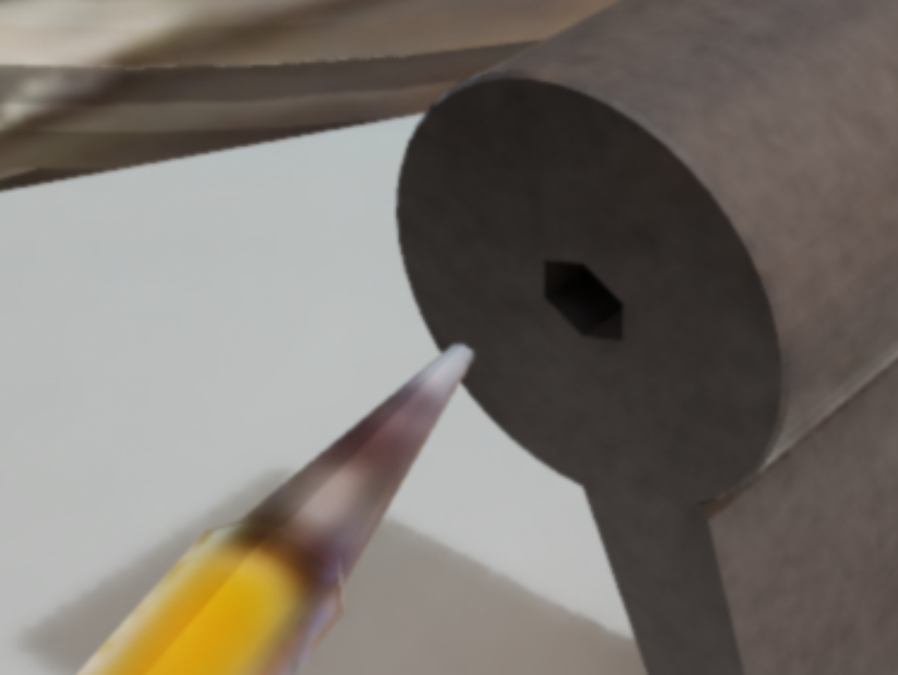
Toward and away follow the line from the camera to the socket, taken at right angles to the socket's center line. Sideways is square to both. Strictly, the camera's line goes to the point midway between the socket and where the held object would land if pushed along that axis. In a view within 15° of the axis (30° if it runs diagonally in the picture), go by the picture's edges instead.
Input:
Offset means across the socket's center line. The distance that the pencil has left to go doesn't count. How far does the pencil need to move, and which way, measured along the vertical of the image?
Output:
1.9 mm toward the bottom
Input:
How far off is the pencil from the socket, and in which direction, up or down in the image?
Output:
1.9 mm up
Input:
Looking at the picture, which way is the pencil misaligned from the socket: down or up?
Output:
Up
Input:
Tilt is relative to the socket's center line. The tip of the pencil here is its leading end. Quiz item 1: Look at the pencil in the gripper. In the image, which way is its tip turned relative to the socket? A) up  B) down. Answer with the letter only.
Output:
A
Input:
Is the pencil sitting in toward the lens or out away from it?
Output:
out
